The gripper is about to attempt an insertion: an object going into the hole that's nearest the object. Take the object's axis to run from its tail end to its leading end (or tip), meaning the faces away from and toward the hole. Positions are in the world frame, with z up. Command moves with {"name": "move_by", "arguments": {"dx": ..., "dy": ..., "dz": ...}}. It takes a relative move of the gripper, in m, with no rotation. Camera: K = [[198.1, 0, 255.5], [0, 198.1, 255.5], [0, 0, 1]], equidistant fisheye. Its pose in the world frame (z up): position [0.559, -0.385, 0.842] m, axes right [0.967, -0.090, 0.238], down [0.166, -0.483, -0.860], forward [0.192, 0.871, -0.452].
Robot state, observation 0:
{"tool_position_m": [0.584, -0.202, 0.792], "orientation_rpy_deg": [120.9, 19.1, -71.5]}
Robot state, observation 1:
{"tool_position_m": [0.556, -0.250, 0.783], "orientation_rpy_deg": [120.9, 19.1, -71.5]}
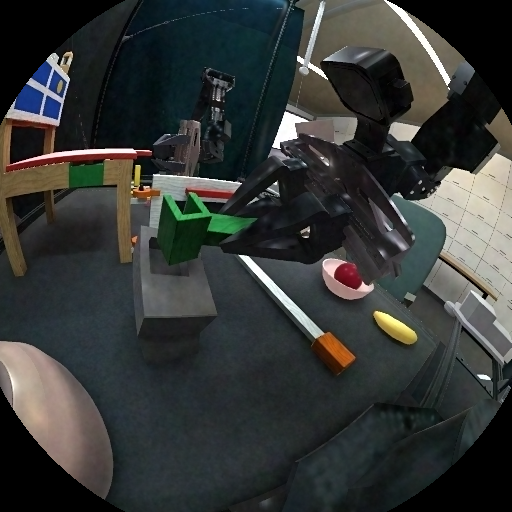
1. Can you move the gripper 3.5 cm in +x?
{"name": "move_by", "arguments": {"dx": 0.035, "dy": 0.000, "dz": 0.000}}
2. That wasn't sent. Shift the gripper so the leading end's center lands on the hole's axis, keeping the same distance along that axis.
{"name": "move_by", "arguments": {"dx": -0.003, "dy": -0.007, "dz": -0.001}}
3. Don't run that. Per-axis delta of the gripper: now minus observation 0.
[-0.028, -0.048, -0.009]
